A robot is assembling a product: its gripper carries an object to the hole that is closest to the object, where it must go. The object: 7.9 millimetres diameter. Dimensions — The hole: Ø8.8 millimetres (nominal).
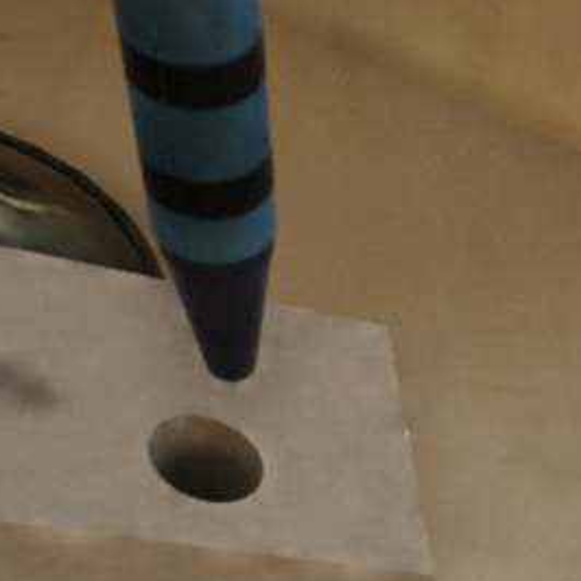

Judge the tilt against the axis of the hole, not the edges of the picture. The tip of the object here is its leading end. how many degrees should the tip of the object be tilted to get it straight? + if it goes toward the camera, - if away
+6°

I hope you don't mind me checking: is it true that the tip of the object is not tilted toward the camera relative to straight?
Yes

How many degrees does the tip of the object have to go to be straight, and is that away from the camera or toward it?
6°, toward the camera

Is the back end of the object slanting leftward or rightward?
It slants leftward.
